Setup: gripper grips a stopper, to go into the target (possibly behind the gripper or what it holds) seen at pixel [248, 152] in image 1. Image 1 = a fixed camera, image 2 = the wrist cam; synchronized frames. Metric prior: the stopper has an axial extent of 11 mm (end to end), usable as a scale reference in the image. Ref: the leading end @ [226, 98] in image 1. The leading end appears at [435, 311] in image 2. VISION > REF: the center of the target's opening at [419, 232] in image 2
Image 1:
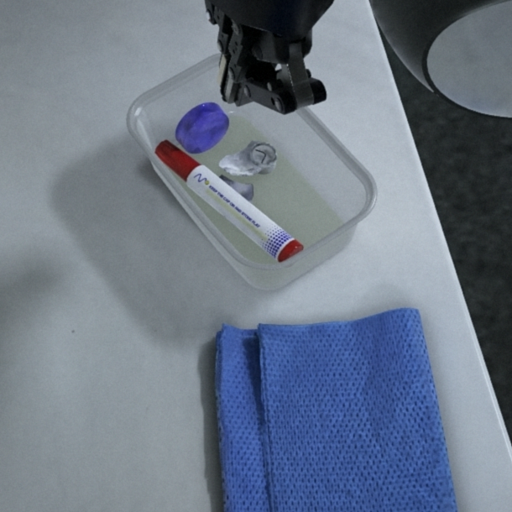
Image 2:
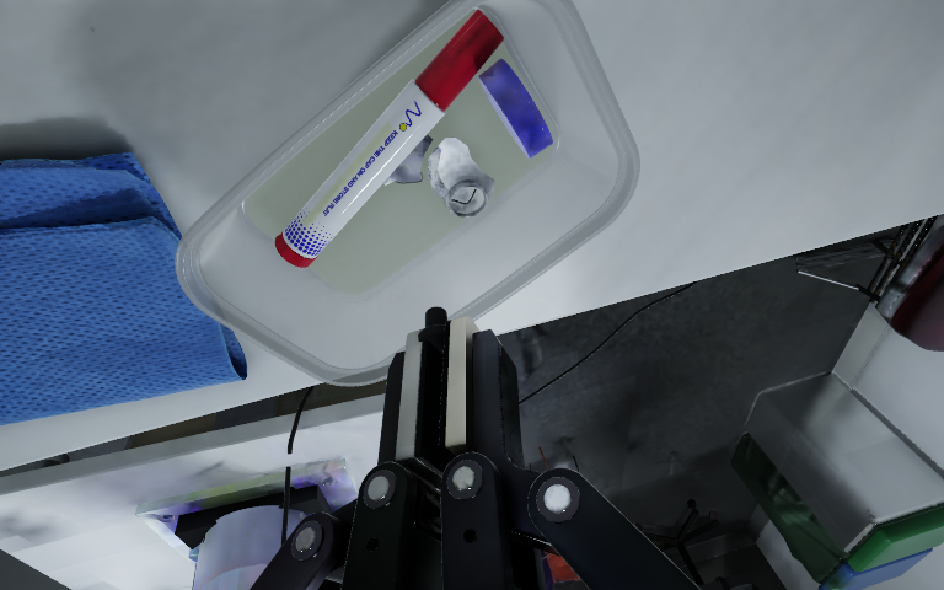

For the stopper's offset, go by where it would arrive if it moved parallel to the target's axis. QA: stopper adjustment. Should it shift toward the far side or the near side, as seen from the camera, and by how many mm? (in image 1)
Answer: Far side, 2.6 mm

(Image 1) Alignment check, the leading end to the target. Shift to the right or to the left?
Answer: Right
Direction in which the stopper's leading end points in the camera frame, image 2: [-0.09, -0.78, 0.62]
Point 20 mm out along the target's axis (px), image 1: [247, 134]
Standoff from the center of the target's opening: 60.8 mm
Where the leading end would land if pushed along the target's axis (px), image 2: [409, 207]
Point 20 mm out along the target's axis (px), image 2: [427, 261]
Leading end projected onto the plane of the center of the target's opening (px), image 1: [231, 156]

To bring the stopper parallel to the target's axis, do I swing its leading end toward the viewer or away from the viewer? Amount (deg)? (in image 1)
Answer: Hard to tell from this view: somewhere between 14° toward and 19° away. A closer look or another angle would help.
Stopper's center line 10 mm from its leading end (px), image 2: [437, 342]

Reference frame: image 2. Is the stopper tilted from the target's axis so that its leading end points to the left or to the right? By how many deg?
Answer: 9° right
